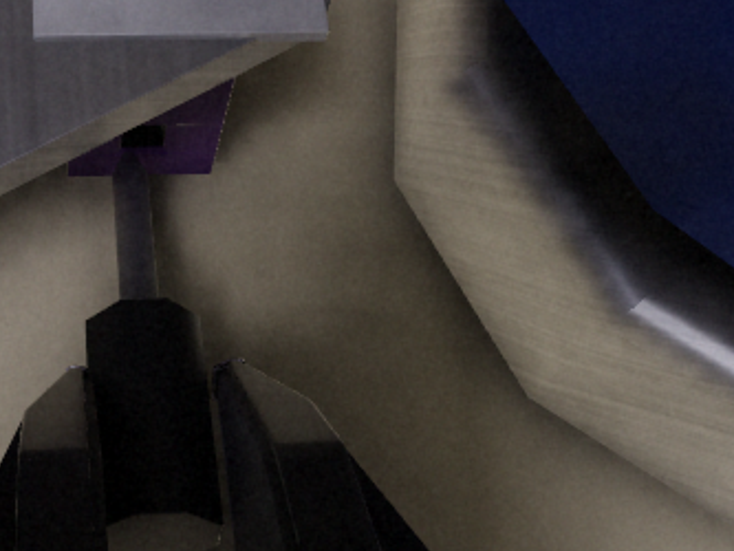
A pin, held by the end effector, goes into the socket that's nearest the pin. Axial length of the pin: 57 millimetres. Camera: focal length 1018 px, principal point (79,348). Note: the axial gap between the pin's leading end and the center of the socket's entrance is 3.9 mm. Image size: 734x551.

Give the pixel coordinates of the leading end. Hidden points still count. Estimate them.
(128,155)
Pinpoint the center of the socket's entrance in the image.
(143,138)
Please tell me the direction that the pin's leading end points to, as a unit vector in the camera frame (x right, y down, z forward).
[-0.03, -0.84, 0.54]
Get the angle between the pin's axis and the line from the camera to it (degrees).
47°
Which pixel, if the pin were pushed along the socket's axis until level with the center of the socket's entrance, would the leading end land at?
(126,131)
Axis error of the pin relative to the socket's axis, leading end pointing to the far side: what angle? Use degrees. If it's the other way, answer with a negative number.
+11
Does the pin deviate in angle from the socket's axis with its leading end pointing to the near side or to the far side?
far side
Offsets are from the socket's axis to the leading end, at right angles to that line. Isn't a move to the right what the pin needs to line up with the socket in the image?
Yes
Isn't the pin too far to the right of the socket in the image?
No
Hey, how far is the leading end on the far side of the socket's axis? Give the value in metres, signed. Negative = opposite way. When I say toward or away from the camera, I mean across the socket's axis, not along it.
-0.0022
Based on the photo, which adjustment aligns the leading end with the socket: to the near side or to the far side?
far side
